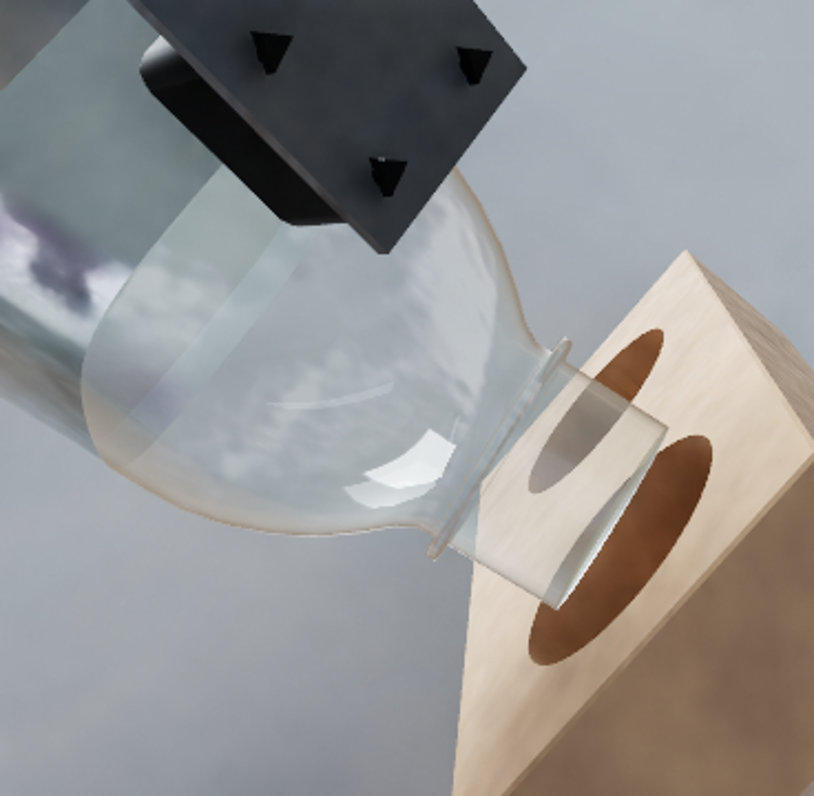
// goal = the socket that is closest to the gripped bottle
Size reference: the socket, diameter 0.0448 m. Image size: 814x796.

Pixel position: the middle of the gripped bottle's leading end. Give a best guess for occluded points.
[612, 517]
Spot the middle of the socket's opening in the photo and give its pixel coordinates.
[618, 546]
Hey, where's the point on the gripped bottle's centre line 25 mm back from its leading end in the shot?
[473, 431]
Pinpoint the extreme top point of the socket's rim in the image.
[703, 435]
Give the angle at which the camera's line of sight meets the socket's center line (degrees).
73.0
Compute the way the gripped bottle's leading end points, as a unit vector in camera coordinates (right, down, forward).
[0.85, 0.53, 0.07]
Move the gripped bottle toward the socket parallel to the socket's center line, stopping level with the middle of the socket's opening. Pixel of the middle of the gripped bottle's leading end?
[640, 538]
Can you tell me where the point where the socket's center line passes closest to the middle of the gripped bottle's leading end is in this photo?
[591, 525]
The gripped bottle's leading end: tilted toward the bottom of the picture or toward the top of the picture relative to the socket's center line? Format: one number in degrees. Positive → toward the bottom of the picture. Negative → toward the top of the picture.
-6.0
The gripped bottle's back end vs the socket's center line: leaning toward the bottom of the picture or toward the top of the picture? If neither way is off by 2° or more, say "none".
Down
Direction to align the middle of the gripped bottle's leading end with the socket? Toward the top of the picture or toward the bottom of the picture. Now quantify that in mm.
3.0 mm down
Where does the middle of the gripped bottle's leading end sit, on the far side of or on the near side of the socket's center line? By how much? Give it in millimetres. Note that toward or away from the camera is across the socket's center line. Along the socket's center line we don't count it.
7.0 mm to the near side
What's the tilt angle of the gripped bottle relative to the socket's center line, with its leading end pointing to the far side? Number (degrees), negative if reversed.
-13.1
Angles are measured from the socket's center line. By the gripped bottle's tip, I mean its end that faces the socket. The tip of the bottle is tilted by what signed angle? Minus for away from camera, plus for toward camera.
+13.1°
